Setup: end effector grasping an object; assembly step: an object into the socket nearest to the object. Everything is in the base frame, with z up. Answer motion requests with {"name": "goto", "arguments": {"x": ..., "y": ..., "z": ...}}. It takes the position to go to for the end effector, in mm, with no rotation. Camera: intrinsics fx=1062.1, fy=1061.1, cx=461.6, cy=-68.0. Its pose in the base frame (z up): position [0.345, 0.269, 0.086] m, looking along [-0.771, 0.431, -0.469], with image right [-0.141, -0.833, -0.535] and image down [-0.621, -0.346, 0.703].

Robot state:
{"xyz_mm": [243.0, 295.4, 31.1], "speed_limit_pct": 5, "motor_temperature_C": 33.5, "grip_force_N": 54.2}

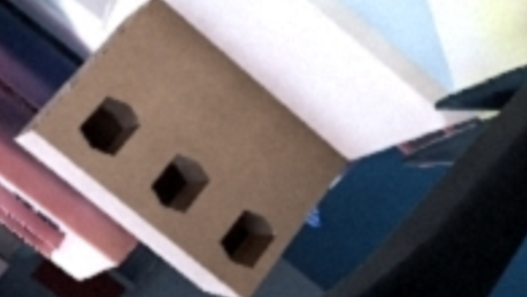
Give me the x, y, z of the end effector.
[243.0, 295.4, 31.1]

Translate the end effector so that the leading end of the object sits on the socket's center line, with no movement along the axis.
{"name": "goto", "arguments": {"x": 240.6, "y": 292.8, "z": 34.2}}
